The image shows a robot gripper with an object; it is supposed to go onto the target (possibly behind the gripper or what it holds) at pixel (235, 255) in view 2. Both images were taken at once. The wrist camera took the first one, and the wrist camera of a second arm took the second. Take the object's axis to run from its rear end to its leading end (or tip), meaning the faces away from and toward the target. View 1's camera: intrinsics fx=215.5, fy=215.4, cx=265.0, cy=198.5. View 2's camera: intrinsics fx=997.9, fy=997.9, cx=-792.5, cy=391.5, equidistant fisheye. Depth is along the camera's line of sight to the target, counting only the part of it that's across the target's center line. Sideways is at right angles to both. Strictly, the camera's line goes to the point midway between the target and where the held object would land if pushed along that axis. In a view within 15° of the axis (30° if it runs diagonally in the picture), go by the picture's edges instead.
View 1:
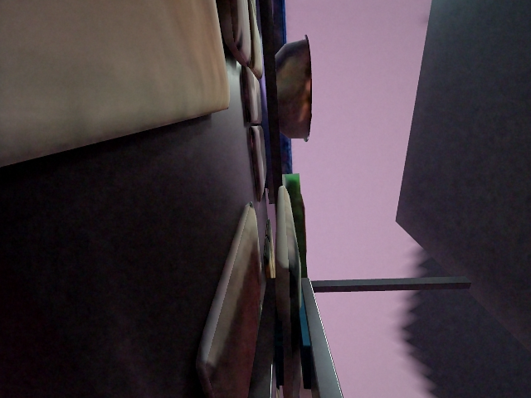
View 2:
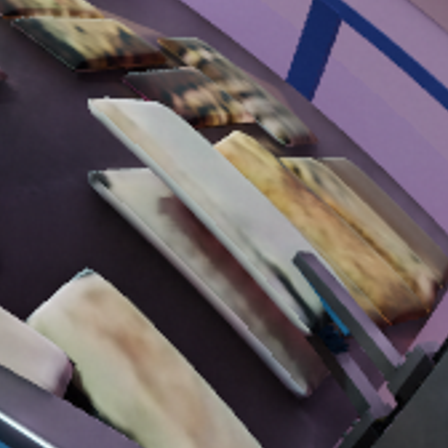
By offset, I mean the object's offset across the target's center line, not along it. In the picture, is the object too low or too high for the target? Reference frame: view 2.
It's too high in the picture.
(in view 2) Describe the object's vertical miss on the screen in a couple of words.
Too far up
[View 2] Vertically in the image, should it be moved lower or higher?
Lower
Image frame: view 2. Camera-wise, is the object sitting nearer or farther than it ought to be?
nearer
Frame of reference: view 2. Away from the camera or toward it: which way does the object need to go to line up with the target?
away
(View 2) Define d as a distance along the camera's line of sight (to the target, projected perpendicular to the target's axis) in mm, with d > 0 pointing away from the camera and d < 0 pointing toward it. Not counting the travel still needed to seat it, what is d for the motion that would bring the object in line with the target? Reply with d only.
25
